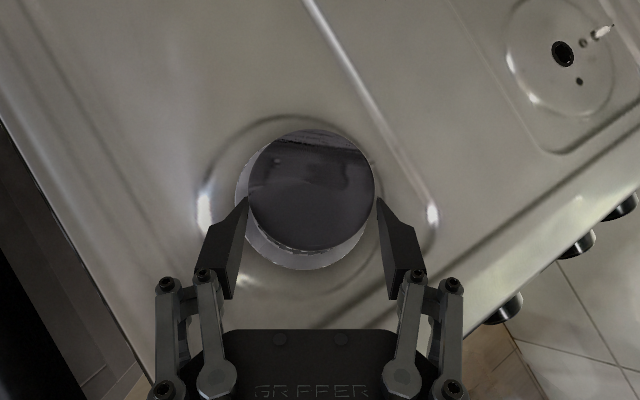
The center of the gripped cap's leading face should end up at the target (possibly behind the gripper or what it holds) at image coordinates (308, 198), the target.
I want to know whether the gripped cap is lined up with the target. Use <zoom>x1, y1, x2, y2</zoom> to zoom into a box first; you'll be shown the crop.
<zoom>180, 90, 390, 300</zoom>
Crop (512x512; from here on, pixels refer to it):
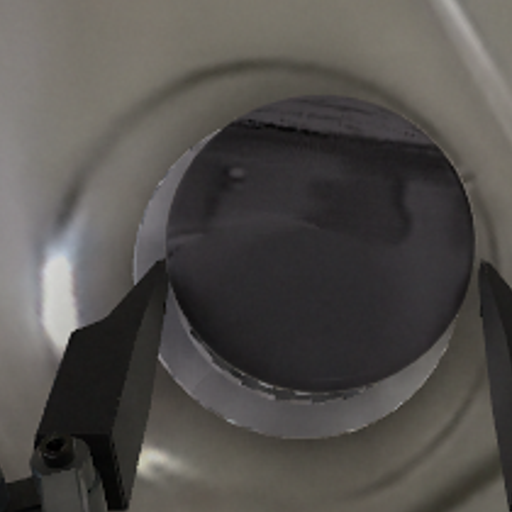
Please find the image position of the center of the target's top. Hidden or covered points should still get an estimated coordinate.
(312, 263)
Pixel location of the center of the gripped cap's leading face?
(321, 239)
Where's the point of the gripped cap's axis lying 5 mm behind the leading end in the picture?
(321, 231)
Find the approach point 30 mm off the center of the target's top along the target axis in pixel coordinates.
(345, 238)
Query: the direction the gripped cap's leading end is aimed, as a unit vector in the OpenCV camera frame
[-0.01, 0.32, 0.95]
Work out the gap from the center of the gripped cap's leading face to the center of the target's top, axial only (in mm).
10.9
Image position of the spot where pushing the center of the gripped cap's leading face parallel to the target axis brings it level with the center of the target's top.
(311, 248)
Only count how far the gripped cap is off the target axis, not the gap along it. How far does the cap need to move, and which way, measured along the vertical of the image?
3.6 mm toward the bottom
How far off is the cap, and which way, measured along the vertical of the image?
3.6 mm toward the top
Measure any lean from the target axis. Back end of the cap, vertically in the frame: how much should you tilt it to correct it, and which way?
8.7°, down
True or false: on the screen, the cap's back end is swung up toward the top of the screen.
True
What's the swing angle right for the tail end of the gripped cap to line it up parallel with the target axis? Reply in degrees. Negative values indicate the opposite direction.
13.8
